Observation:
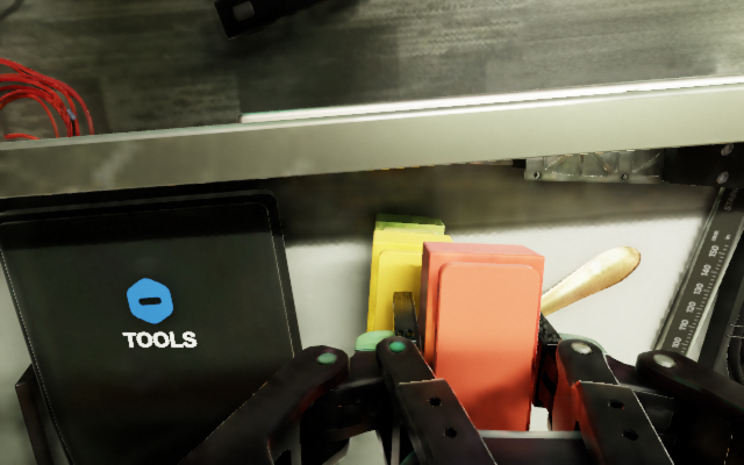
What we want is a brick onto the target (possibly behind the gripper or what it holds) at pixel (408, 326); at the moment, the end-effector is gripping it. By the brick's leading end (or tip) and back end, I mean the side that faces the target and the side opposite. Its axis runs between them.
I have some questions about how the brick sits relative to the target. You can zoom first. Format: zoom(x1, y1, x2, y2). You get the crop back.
zoom(290, 80, 670, 460)
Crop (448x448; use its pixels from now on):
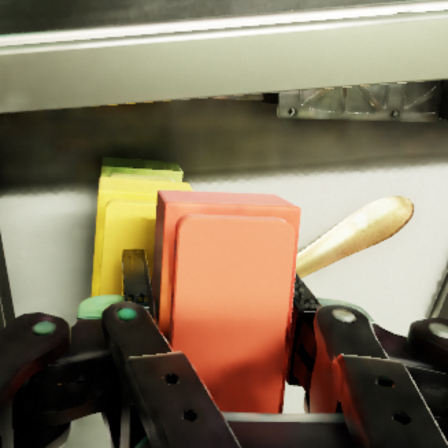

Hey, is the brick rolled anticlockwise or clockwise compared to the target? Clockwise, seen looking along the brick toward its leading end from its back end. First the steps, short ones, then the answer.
Across its leading end, its midline runs from [151, 302] to [266, 307]
Matched to the target, that would run from [151, 300] to [266, 309]
So it's rolled about 2° anticlockwise
Final answer: Anticlockwise

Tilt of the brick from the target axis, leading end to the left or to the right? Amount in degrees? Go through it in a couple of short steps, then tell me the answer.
Leading end at [208, 305]
20 mm back along its center line: [224, 335]
If it were straight, that would be at [222, 342]
The difference has a component of 3.4 px to the right
At about 4.21 px/mm, that's 3.4 / 4.21 = 0.8 mm
Its back end leans asin(0.8 / 20) = 2° that way, so its leading end points to the left
Final answer: Left, 2°

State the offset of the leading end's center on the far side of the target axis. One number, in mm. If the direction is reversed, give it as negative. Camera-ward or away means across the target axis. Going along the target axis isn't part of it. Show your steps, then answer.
Leading end at [208, 305], target at [140, 290]
Gap along the axis ≈ 25.1 mm
Pushed straight on, it lands at [195, 269]
Its miss has a component of 9.3 px nearer to the camera
Scale that way ≈ 2.88 px/mm
Offset = 9.3 / 2.88 = 3.2 mm
Final answer: -3.2

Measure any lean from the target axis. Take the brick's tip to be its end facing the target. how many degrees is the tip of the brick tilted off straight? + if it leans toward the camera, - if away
-5°

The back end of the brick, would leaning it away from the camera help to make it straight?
Yes

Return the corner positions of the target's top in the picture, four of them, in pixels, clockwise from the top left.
[104, 200], [192, 207], [173, 374], [92, 367]

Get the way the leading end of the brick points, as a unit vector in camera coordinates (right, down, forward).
[0.01, -0.14, 0.99]

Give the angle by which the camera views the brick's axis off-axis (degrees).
23°

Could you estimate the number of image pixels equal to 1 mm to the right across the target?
3.1
